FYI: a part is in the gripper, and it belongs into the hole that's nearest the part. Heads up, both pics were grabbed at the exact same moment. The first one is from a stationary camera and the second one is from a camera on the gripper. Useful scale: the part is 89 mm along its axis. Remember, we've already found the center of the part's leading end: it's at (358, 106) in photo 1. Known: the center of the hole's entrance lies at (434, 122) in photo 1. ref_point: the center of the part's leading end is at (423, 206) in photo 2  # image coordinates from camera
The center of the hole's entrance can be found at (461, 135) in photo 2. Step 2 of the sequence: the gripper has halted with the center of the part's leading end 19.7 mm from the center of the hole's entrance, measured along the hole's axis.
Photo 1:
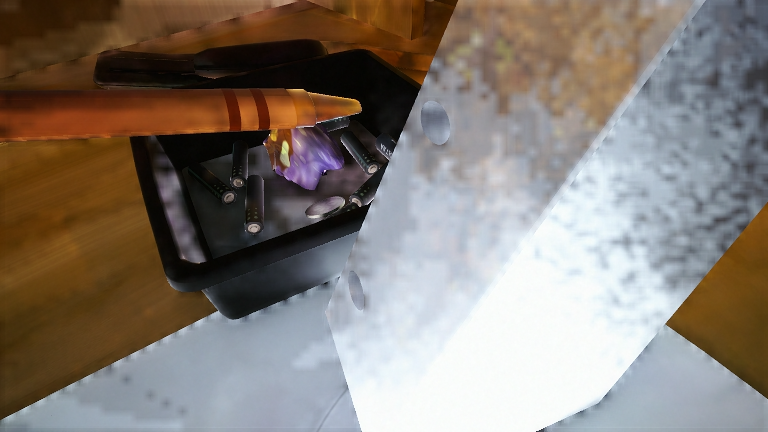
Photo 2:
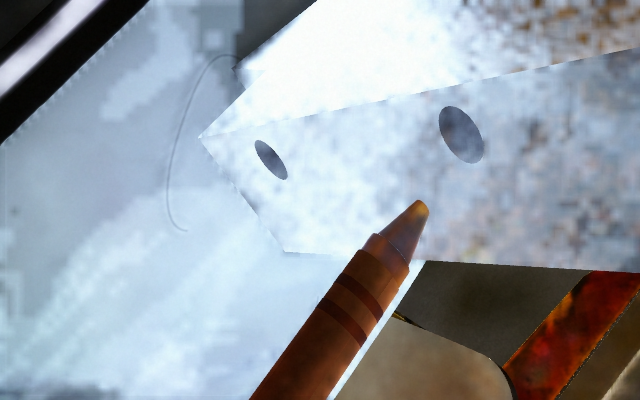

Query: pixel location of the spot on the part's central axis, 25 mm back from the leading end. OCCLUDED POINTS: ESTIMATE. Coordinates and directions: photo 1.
(231, 109)
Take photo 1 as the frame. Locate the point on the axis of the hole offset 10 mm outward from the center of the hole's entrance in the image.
(397, 114)
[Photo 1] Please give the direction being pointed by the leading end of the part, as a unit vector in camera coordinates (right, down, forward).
[0.89, -0.14, 0.43]
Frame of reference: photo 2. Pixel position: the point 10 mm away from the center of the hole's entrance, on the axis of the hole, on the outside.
(441, 168)
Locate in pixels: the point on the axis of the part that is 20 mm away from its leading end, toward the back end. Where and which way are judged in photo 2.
(360, 297)
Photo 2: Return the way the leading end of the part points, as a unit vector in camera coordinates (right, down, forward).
[0.58, -0.73, 0.36]
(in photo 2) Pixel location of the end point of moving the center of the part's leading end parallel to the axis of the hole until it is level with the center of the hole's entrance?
(463, 137)
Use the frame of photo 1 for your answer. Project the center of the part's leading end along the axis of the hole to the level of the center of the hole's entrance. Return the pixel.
(436, 121)
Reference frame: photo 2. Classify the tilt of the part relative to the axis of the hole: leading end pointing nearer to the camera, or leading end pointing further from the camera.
Nearer
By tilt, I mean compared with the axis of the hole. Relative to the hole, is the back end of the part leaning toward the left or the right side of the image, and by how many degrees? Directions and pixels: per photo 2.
Toward the left side, 4 degrees
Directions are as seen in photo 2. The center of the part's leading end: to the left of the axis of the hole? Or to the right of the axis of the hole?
Right
